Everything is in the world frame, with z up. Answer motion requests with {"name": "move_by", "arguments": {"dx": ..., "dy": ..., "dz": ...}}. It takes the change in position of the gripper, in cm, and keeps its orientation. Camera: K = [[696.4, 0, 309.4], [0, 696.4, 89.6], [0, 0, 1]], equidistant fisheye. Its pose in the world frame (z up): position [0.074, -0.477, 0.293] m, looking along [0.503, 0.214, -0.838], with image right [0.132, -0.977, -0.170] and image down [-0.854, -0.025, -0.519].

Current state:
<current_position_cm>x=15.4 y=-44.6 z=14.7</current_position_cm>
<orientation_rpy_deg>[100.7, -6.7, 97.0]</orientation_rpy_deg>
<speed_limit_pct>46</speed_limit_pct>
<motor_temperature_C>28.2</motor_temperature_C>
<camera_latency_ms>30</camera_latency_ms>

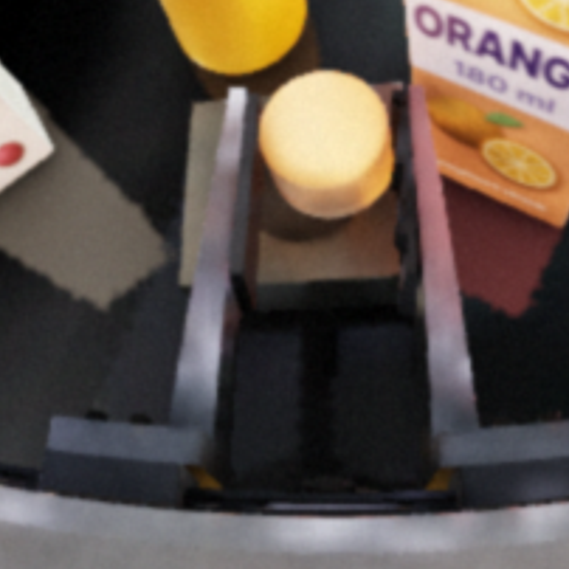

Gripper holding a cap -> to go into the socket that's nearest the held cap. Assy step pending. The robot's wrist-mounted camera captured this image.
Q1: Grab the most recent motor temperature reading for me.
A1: 28.2 C
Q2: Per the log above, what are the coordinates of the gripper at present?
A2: x=15.4 y=-44.6 z=14.7
